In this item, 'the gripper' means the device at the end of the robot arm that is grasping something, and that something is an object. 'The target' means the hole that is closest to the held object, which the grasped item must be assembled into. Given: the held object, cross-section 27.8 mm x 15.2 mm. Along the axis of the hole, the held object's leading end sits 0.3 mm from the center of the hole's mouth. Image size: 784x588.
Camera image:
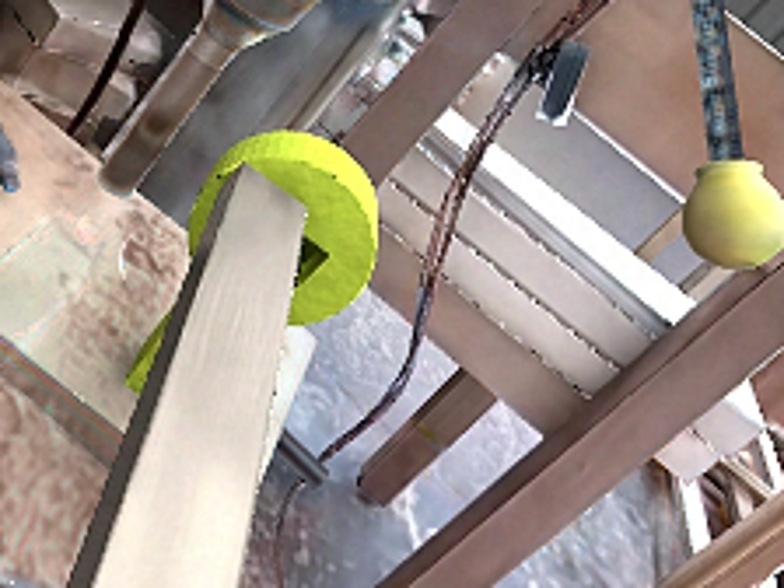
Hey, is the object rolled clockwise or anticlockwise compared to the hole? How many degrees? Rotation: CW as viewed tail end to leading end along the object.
Anticlockwise, 3 degrees

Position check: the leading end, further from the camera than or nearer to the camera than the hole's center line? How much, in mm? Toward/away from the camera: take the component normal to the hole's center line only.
Nearer, 15.5 mm

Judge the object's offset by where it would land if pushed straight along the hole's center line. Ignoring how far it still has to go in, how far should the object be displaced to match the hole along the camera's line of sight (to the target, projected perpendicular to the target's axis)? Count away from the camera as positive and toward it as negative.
+15.5 mm

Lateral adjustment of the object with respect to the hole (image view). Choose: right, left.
Right

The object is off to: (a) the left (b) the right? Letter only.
a
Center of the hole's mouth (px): (280, 245)
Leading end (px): (263, 199)
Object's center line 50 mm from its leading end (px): (242, 271)
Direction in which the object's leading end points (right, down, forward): [0.14, -0.37, 0.92]
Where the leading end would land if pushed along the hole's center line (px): (263, 199)
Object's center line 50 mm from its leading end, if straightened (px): (240, 270)
